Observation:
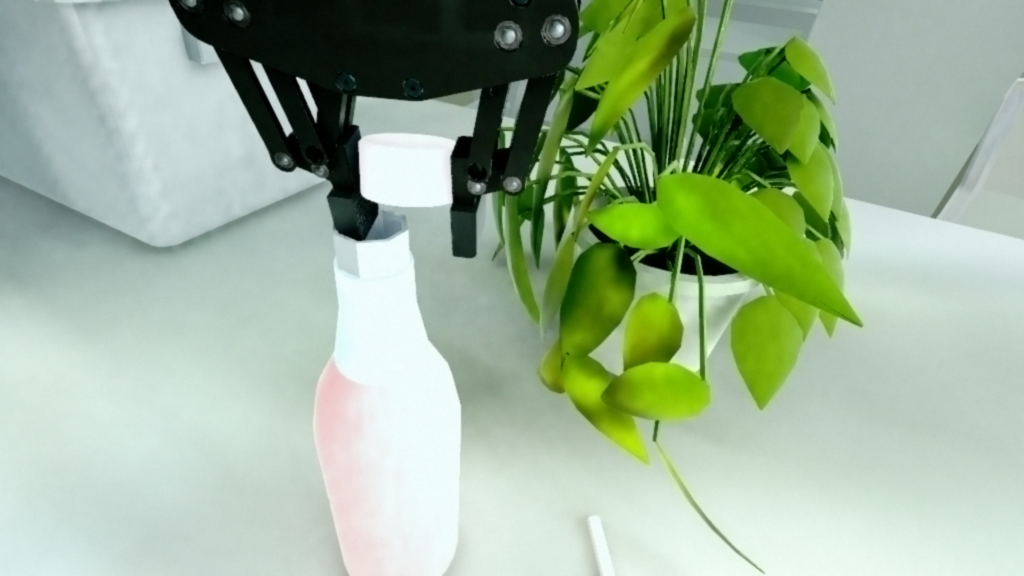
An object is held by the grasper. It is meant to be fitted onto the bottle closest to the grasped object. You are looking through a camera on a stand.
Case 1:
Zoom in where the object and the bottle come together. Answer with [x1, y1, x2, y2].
[260, 80, 500, 320]
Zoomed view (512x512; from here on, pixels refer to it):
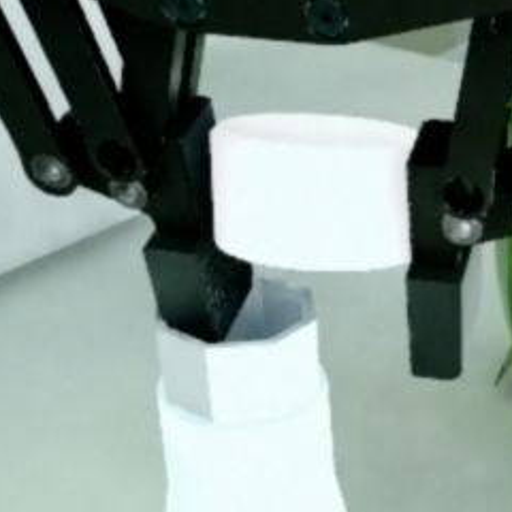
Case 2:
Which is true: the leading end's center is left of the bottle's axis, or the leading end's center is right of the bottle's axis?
right
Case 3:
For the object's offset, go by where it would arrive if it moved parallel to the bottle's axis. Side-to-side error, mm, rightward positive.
13.1 mm
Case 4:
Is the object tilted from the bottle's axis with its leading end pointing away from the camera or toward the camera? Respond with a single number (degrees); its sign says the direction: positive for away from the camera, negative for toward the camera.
-10
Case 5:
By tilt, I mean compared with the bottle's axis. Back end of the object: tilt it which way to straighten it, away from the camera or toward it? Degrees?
Toward the camera, 10°
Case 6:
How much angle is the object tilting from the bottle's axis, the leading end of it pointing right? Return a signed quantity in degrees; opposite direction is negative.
-3
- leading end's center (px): [322, 242]
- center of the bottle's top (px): [235, 308]
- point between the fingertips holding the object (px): [328, 308]
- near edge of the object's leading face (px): [329, 271]
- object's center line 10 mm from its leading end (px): [322, 172]
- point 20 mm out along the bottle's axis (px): [223, 181]
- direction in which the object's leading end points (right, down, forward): [-0.08, 0.91, 0.41]
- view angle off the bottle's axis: 62°
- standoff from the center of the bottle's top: 11.6 mm
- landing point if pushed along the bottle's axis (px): [325, 312]
